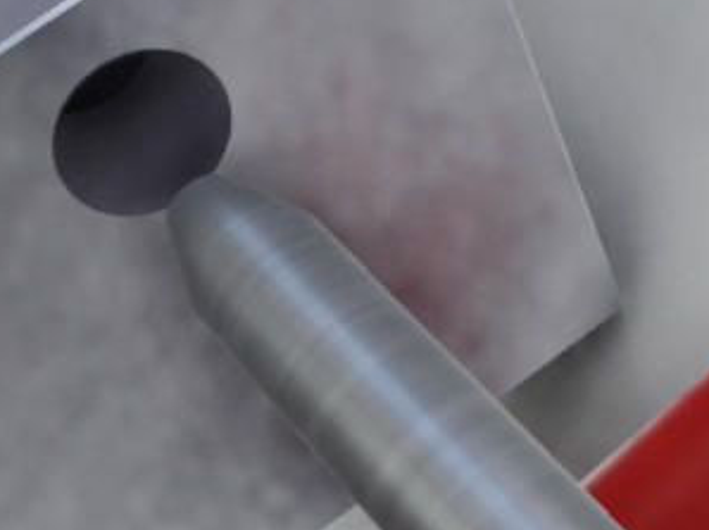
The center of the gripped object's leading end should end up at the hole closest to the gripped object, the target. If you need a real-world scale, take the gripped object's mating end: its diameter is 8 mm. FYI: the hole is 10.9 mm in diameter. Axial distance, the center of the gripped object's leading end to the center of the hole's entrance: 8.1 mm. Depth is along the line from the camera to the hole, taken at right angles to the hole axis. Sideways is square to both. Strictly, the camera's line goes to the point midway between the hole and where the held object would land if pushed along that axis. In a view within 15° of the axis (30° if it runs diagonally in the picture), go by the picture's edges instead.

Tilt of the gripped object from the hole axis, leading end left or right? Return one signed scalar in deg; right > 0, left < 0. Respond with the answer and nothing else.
-4

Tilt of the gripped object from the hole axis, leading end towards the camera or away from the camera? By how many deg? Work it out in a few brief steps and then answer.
If it were straight, the gripped object would be seen about 38° from end-on
It's seen about 50° from end-on
Its tail end leans 50 - 38 = 12° away from the camera, so its leading end points towards the camera
So: Towards, 12°
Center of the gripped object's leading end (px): (199, 205)
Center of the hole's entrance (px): (145, 135)
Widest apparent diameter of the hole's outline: 188 px
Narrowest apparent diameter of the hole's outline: 157 px
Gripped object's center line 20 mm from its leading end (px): (423, 447)
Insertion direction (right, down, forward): [-0.50, -0.55, 0.67]
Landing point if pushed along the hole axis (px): (146, 136)
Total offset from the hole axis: 0.1 mm
